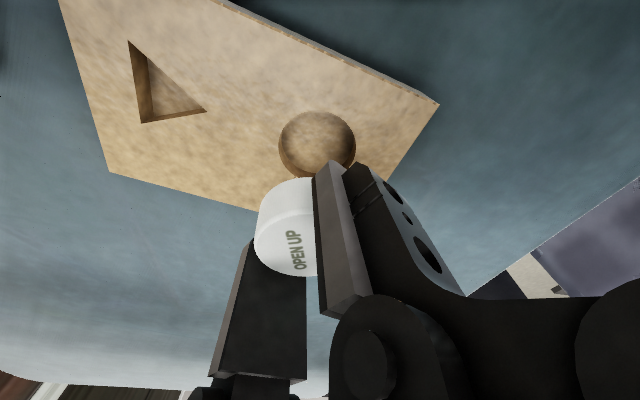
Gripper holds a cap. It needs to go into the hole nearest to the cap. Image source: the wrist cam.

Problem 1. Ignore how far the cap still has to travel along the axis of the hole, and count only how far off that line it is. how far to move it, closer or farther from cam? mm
closer, 7.6 mm
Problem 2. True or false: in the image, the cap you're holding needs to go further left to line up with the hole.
False
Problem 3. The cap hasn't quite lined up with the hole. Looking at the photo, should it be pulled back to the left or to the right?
It should be pulled back to the right.
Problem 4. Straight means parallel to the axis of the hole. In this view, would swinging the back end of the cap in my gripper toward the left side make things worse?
No
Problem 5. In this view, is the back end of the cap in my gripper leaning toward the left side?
No
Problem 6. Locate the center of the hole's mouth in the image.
(317, 150)
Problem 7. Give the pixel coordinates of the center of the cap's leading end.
(307, 215)
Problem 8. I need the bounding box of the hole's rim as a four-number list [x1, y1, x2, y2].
[278, 110, 355, 182]
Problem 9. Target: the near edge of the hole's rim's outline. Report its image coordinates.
(320, 110)
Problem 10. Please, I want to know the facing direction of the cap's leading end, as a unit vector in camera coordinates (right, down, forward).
[-0.07, -0.65, 0.76]
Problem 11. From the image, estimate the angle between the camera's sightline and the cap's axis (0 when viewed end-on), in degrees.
45
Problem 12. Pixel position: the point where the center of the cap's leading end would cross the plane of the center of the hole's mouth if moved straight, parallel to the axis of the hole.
(311, 165)
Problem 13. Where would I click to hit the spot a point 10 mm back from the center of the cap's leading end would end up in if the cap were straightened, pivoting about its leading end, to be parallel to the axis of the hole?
(305, 238)
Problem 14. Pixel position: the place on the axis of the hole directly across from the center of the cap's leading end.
(314, 198)
